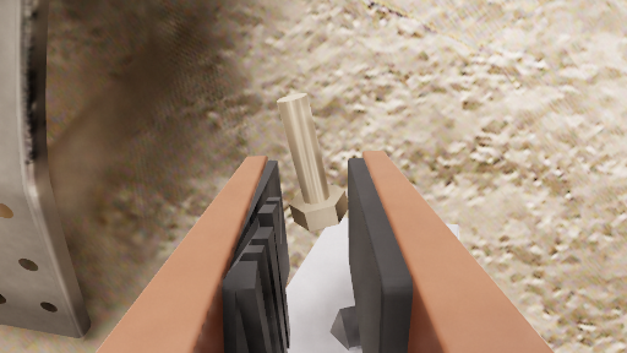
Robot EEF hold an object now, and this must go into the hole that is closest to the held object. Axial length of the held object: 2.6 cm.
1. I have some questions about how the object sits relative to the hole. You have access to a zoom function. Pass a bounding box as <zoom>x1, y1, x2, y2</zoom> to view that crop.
<zoom>180, 3, 530, 353</zoom>
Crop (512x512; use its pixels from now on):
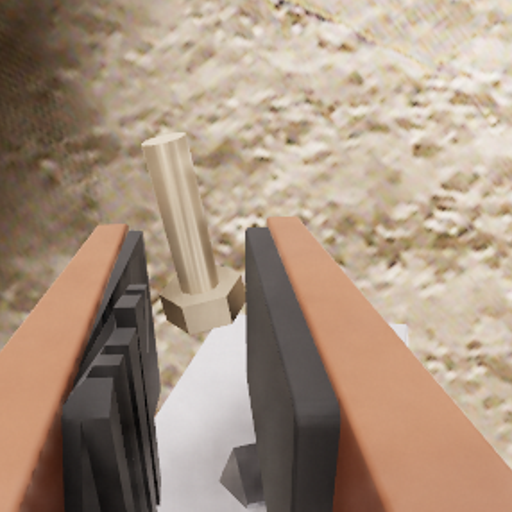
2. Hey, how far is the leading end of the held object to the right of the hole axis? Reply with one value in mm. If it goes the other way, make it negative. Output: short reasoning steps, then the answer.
Leading end at [206, 310], hole at [260, 471]
Gap along the axis ≈ 31.7 mm
Pushed straight in, it lands at [242, 460]
Its miss has a component of 15.0 px to the left
Scale that way ≈ 5.74 px/mm
Offset = 15.0 / 5.74 = 2.6 mm
So: -2.6
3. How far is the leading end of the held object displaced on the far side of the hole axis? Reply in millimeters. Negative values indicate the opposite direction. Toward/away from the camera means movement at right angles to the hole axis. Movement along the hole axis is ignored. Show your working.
Leading end at [206, 310], hole at [260, 471]
Gap along the axis ≈ 31.7 mm
Pushed straight in, it lands at [242, 460]
Its miss has a component of 14.9 px further from the camera
Scale that way ≈ 4.78 px/mm
Offset = 14.9 / 4.78 = 3.1 mm
So: +3.1
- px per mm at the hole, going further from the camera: 5.0
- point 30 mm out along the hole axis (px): [228, 326]
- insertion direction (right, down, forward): [0.21, 0.89, 0.40]
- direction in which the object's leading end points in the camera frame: [0.22, 0.89, 0.40]
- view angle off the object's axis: 59°
